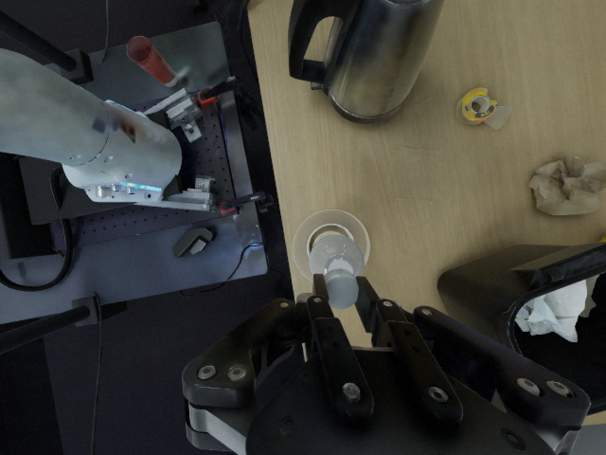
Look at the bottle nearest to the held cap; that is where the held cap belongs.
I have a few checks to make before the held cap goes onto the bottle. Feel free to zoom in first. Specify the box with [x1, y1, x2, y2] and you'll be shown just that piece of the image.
[280, 250, 380, 350]
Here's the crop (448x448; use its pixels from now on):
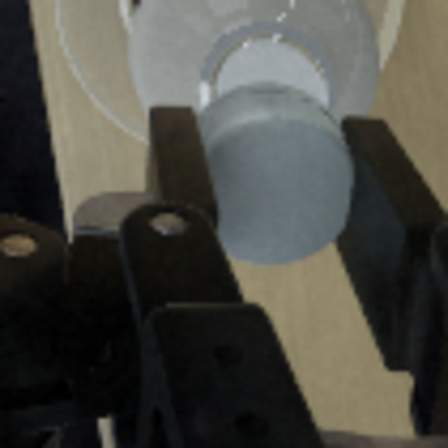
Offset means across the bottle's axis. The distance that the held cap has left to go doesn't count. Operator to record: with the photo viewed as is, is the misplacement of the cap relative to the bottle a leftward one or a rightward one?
Leftward
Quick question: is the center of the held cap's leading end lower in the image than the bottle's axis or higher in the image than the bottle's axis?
lower
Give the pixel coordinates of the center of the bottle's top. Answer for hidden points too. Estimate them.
(272, 101)
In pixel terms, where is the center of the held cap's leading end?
(263, 158)
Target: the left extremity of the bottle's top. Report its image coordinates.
(217, 100)
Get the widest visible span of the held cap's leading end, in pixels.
166 px
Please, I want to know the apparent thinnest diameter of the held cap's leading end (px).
150 px
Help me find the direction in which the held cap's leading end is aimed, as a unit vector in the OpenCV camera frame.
[0.01, -0.22, 0.97]
